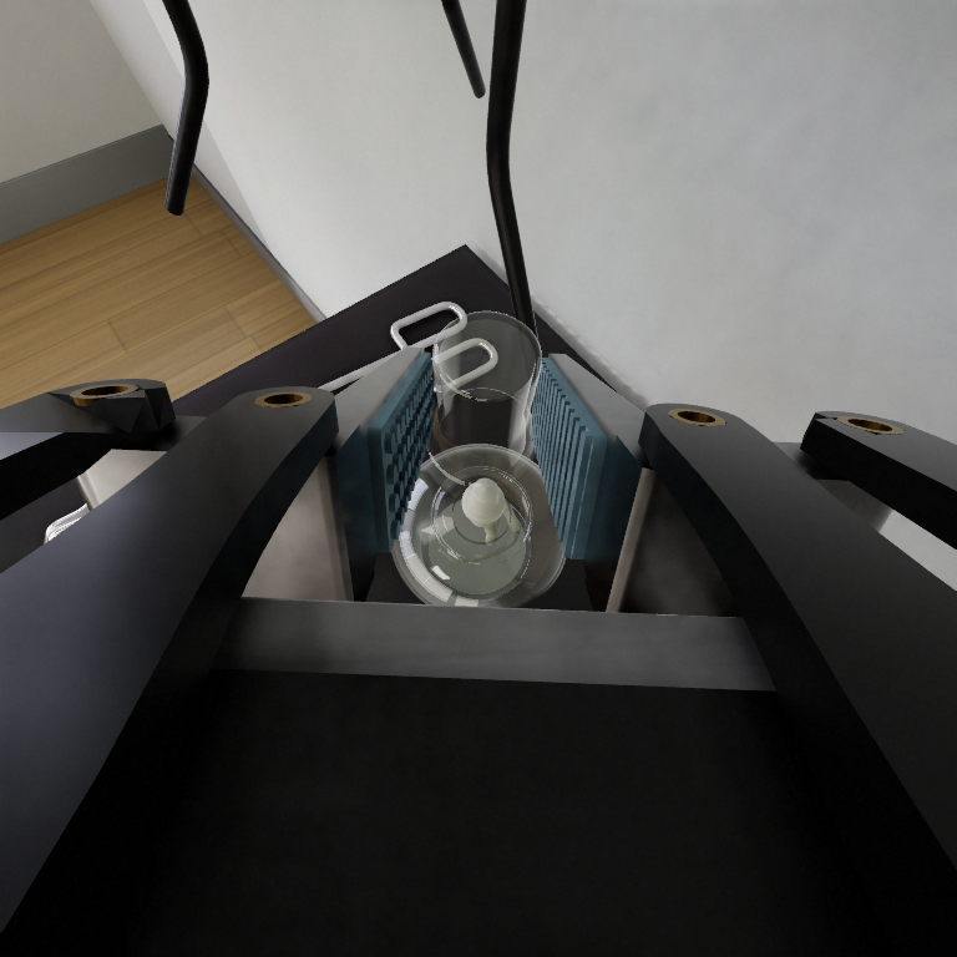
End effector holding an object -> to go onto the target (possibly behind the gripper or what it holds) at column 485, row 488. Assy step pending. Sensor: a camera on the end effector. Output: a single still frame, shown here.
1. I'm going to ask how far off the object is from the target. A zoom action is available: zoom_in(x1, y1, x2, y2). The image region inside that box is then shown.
zoom_in(380, 360, 560, 540)
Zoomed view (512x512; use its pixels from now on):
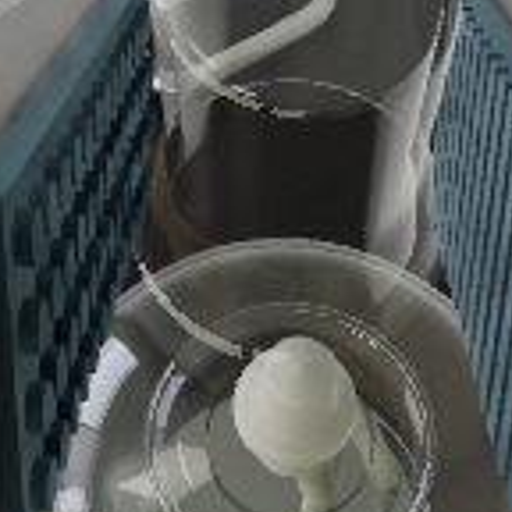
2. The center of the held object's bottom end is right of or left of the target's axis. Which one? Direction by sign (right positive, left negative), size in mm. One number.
-3.3
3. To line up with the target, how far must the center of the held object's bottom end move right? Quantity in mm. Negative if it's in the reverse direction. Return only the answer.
3.3
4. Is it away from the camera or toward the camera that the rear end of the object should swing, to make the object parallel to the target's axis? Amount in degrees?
Toward, 1°
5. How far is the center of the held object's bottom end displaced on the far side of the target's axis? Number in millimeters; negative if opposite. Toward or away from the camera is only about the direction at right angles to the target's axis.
5.8
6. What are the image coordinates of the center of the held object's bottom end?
x=291, y=218
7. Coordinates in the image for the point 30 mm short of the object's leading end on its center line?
x=301, y=54
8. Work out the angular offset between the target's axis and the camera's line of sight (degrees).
19°
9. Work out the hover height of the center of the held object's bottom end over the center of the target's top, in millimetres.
31.3 mm
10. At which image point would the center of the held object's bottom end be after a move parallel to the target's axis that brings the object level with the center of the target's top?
x=281, y=322
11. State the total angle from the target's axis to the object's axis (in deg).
1°
